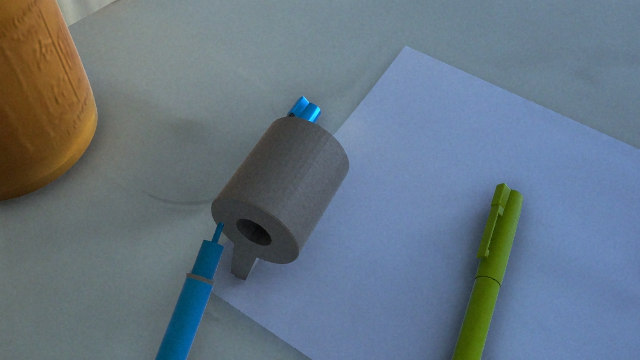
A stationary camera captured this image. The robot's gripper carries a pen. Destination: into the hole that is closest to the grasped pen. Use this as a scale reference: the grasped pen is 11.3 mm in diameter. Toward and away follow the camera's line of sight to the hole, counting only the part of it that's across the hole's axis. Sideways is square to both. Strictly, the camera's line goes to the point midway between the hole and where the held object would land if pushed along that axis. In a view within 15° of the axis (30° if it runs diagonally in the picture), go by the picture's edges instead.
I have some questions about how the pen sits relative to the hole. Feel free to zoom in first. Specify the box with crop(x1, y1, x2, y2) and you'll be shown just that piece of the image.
crop(110, 130, 280, 300)
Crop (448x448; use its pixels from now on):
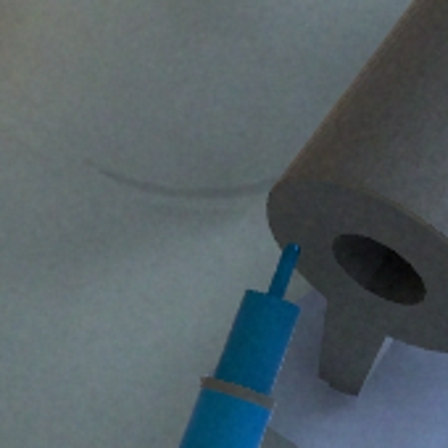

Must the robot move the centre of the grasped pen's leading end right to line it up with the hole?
yes

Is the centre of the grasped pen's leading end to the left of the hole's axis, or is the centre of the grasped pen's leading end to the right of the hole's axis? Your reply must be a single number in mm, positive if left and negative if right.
12.8

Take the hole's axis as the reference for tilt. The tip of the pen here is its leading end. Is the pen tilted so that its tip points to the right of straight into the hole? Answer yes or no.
no

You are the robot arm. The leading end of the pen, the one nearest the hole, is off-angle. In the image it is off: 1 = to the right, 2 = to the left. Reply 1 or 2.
2

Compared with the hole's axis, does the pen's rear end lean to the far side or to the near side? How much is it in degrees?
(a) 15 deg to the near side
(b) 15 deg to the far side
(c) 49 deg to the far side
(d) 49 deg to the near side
b

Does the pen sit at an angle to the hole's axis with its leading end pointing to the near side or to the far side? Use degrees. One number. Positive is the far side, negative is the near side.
-15
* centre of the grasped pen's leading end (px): (294, 243)
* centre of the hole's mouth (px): (378, 269)
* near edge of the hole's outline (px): (393, 250)
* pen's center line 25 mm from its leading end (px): (236, 400)
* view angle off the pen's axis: 80 deg
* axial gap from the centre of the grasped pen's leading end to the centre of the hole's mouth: 2.9 mm
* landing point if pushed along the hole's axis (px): (305, 229)
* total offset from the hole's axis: 13.1 mm
